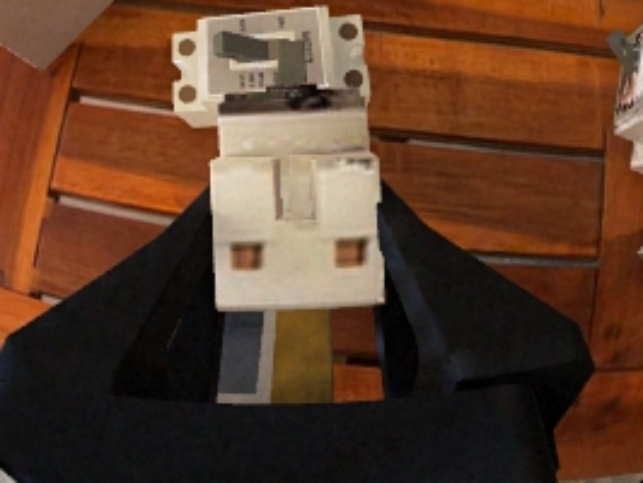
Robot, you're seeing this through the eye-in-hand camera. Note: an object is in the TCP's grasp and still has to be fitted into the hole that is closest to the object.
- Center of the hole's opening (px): [209, 311]
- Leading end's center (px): [302, 263]
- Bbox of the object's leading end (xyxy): [219, 232, 379, 311]
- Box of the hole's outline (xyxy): [113, 254, 276, 394]
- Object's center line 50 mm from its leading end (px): [293, 87]
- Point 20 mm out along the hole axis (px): [203, 255]
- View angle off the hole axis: 58°
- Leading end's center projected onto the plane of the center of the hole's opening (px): [304, 323]
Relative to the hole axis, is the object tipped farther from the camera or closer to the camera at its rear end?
Farther
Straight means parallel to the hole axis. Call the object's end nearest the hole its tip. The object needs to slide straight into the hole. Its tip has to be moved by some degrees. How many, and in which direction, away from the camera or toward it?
13 degrees, away from the camera.
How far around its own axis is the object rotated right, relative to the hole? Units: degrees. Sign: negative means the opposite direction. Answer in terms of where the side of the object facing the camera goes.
1
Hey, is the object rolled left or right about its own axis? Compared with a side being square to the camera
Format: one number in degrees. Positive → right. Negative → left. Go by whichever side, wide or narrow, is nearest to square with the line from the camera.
-1
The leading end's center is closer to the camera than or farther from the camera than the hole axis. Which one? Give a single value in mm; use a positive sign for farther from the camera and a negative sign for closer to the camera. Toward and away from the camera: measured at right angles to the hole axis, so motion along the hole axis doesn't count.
-10.8
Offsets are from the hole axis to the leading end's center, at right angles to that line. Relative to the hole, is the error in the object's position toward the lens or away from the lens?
Toward the lens
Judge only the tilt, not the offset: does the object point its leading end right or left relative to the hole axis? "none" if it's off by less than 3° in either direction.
none
